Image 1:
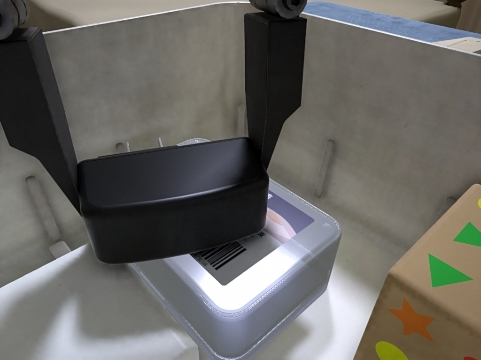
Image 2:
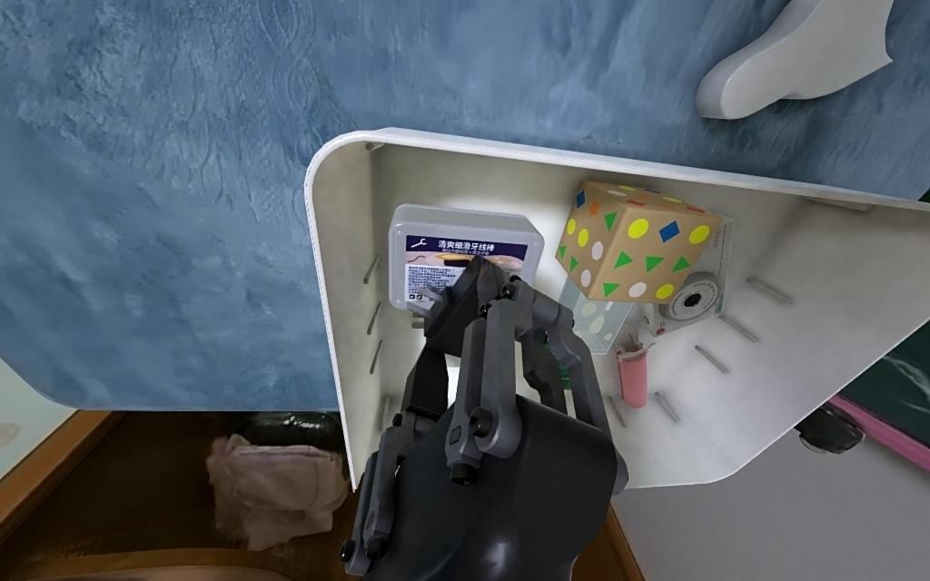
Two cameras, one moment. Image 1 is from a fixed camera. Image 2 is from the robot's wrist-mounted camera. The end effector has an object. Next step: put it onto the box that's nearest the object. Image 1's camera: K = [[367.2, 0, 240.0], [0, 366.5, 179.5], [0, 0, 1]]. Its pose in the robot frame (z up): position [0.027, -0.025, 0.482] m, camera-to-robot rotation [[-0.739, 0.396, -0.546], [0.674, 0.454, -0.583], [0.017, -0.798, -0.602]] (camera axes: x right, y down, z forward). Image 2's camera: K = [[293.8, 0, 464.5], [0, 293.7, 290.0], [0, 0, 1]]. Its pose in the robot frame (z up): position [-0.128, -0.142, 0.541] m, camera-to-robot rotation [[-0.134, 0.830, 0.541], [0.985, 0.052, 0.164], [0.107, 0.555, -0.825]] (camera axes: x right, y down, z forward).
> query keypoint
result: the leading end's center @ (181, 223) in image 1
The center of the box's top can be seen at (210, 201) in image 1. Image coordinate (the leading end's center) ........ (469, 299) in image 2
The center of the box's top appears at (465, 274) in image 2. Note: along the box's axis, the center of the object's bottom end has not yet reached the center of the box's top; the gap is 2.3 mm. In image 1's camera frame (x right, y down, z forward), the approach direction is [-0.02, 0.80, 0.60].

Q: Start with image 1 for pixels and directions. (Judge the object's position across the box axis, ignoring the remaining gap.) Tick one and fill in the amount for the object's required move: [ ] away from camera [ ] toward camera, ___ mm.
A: Away from camera, 14 mm
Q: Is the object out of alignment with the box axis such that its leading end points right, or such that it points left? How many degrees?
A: 0.0°
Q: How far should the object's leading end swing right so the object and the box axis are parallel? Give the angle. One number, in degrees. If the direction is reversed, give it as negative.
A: 0.0
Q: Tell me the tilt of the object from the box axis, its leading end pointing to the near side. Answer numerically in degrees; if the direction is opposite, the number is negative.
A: -0.7
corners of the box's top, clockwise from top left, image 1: (87, 179), (200, 132), (351, 226), (227, 326)
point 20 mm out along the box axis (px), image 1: (208, 158)
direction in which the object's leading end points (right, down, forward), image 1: [-0.02, 0.79, 0.61]
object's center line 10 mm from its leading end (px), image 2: (472, 309)
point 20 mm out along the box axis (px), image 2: (468, 292)
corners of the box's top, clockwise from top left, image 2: (388, 220), (548, 235), (523, 315), (389, 310)
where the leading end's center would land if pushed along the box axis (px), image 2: (469, 297)
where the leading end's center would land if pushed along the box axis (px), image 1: (181, 228)
